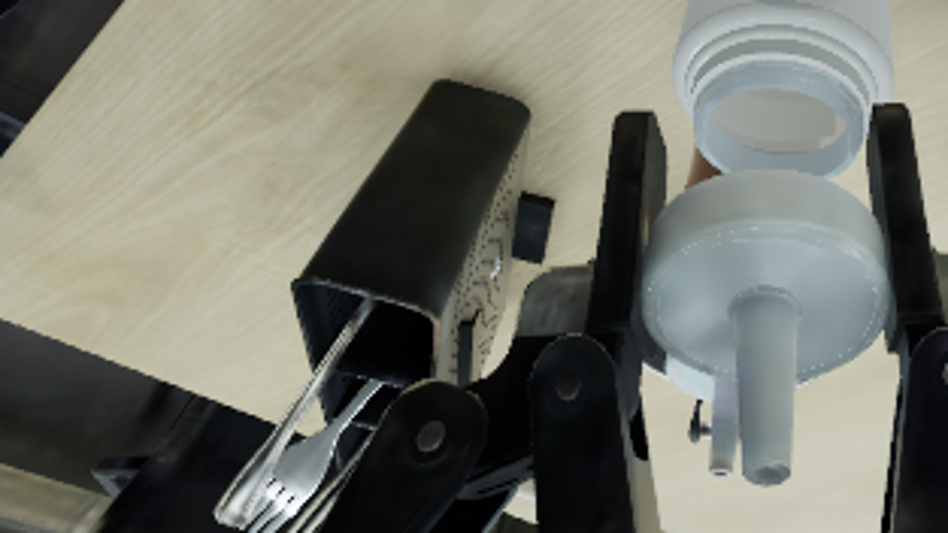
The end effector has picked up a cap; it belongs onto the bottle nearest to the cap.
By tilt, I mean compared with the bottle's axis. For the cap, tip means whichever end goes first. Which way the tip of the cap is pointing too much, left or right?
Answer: It points too much to the left.

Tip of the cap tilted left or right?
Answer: Left

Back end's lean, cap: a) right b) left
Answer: a

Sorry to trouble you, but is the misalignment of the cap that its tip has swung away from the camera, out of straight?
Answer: Yes

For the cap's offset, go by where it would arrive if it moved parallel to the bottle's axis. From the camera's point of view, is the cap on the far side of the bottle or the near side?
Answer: The near side
